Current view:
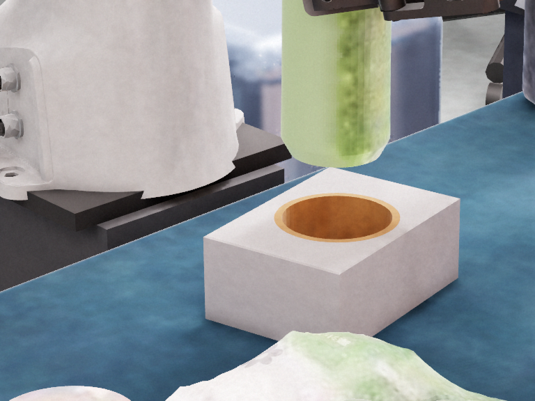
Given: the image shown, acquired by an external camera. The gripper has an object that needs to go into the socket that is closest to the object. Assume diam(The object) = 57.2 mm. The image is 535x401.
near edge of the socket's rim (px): (337, 239)
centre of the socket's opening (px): (337, 217)
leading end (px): (335, 151)
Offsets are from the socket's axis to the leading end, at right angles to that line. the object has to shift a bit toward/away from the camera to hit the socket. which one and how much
toward, 9 mm
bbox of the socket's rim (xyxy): [282, 195, 392, 239]
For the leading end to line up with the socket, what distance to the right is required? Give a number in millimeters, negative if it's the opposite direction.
1
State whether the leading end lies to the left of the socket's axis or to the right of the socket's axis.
left
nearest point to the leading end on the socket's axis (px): (337, 157)
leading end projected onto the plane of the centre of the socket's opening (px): (335, 210)
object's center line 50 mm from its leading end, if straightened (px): (335, 61)
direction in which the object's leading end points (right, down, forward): [0.00, 0.92, 0.38]
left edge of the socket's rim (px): (281, 216)
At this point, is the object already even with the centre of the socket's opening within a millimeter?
no
